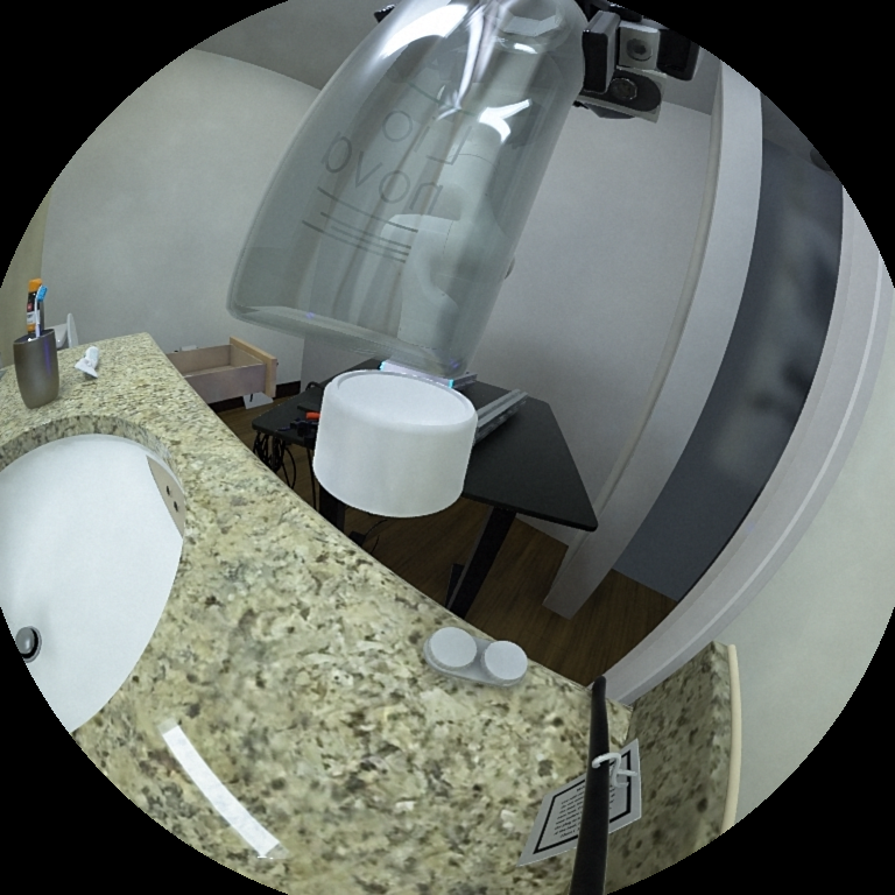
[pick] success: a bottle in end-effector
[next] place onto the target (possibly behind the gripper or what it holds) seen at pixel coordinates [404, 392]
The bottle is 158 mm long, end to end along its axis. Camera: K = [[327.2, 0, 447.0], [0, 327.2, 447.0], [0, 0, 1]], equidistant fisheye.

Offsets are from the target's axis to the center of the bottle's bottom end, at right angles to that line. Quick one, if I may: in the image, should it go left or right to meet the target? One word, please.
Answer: right

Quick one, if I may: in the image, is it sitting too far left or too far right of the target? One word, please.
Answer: left

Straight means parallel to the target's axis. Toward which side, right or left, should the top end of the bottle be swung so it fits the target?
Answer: left

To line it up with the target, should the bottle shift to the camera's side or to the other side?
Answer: the camera's side

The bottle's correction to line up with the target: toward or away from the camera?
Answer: Toward

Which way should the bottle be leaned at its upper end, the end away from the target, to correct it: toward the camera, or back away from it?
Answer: Toward the camera

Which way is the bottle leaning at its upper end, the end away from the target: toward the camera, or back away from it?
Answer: Back away from it

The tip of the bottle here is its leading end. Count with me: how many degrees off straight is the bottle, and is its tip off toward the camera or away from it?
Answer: 10.6 degrees, toward the camera.
